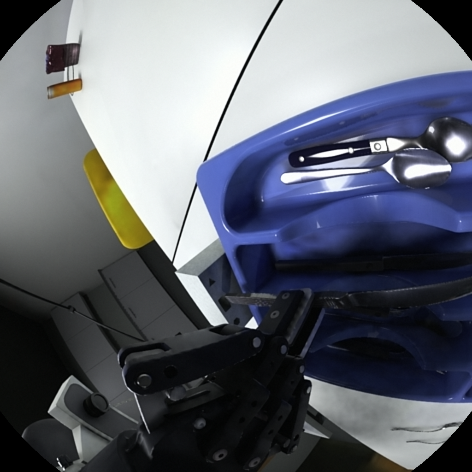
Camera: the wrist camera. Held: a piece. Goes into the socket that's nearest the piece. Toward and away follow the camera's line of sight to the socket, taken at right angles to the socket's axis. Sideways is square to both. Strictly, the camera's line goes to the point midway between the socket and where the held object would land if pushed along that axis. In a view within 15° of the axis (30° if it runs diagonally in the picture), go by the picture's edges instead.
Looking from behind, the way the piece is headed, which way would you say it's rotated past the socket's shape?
Counterclockwise.
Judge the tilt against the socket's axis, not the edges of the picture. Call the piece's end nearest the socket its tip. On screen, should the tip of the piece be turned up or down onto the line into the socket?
up
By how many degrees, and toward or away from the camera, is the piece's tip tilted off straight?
8 degrees, away from the camera.
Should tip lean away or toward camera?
toward
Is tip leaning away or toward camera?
away
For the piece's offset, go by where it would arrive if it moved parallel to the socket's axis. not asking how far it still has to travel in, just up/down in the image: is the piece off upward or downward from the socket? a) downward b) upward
b
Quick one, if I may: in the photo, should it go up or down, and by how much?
Down, 6.5 mm
